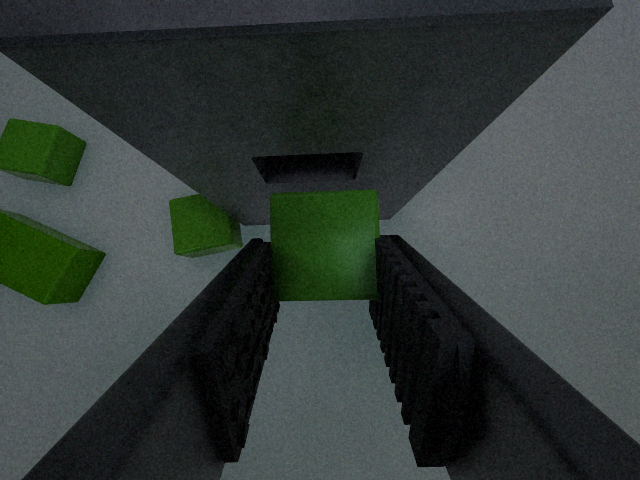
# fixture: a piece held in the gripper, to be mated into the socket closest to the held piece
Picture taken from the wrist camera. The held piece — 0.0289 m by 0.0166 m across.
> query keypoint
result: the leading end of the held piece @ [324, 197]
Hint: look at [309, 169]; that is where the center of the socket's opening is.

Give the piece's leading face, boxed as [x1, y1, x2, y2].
[268, 187, 379, 204]

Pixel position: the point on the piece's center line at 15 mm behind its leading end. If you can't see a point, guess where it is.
[325, 248]

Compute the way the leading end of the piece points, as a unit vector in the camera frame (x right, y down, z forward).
[-0.02, -1.00, 0.07]

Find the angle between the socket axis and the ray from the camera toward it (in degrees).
63.6 degrees

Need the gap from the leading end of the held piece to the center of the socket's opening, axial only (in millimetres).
8.1 mm

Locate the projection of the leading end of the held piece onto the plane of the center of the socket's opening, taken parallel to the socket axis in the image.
[322, 171]

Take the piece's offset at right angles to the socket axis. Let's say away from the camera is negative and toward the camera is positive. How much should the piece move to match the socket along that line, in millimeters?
+1.5 mm

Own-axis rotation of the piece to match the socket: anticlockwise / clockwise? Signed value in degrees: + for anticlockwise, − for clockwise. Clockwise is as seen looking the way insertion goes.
-1.7

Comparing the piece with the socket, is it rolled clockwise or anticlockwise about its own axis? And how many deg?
Anticlockwise, 1.7 degrees

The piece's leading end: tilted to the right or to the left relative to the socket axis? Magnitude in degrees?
Right, 1.0 degrees

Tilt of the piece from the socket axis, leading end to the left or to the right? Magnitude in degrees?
Right, 1.0 degrees

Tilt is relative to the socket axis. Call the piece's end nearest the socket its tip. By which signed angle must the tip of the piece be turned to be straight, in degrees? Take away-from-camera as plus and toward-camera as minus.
+6.3°

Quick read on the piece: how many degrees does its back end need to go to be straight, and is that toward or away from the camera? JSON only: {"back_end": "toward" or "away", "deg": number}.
{"back_end": "toward", "deg": 6.3}
